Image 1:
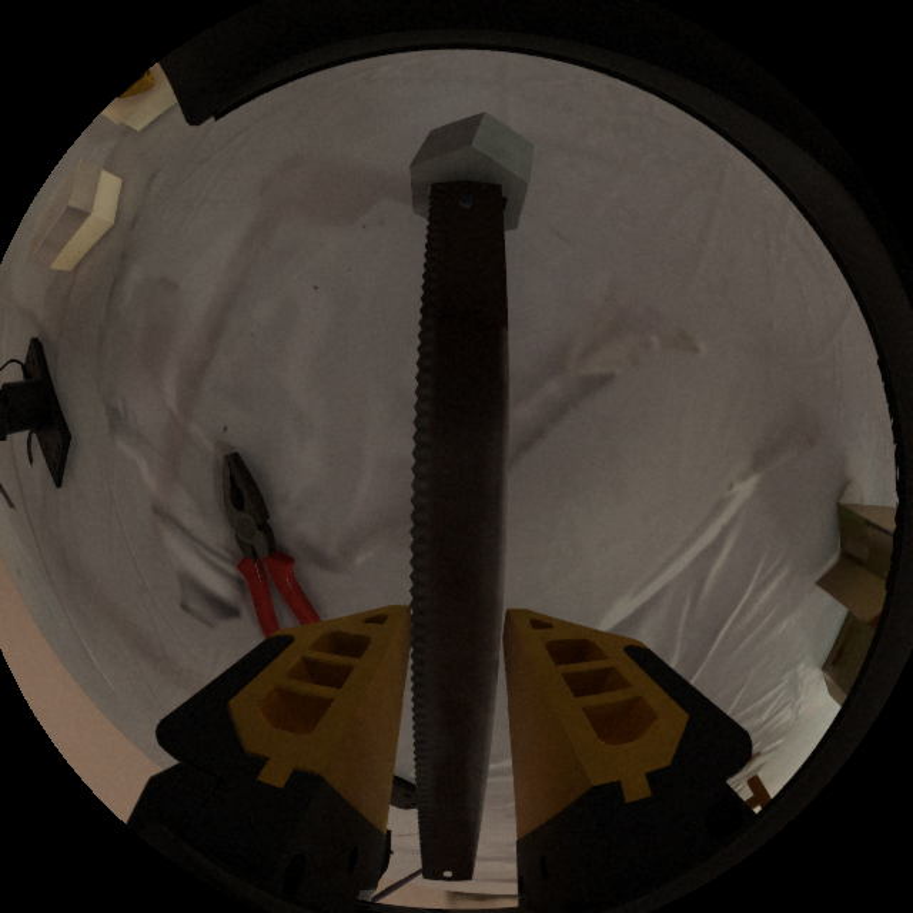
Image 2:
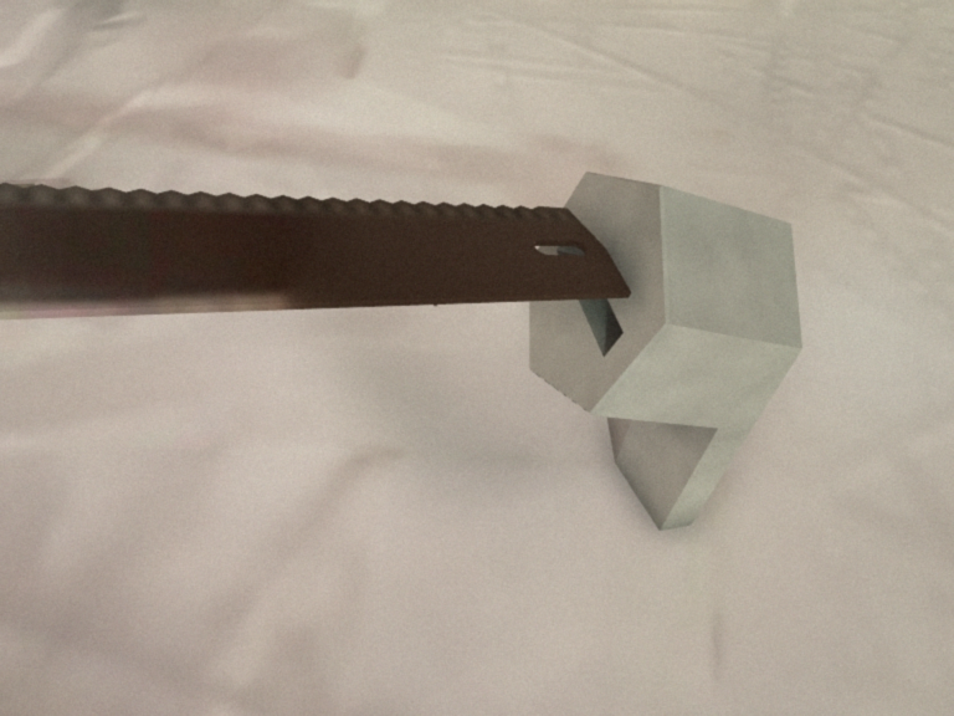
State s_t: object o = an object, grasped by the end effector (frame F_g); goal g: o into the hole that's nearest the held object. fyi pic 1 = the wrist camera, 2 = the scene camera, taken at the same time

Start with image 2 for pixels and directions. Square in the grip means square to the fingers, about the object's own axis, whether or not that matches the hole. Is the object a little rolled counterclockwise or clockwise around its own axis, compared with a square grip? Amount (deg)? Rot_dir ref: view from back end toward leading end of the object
0°
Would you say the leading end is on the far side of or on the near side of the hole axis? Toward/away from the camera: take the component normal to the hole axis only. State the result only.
Near side
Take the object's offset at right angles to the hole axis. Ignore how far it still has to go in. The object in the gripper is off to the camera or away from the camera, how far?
To the camera, 5 mm.
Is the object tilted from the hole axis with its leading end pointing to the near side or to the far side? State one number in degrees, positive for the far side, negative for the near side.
5
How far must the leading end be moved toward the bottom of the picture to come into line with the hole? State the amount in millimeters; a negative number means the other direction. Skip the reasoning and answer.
8
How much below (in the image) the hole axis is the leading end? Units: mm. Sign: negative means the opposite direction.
-8
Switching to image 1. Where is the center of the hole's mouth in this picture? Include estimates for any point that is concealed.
(466, 197)
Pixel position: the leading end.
(466, 181)
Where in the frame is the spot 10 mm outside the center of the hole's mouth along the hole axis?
(462, 211)
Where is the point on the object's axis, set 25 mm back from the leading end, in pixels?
(465, 226)
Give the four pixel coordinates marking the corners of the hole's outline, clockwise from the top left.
(427, 185), (507, 197), (505, 210), (427, 198)
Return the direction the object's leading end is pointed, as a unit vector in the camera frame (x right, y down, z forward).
[0.03, -1.00, 0.07]
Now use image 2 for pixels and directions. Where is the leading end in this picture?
(604, 250)
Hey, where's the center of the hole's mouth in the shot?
(587, 288)
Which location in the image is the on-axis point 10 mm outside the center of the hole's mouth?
(545, 279)
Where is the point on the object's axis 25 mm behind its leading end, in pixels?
(494, 250)
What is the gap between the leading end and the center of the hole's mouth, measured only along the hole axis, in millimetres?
2
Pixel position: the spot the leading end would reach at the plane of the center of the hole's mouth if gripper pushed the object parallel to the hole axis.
(611, 252)
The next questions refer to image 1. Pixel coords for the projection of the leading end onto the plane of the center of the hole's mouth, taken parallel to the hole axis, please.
(467, 179)
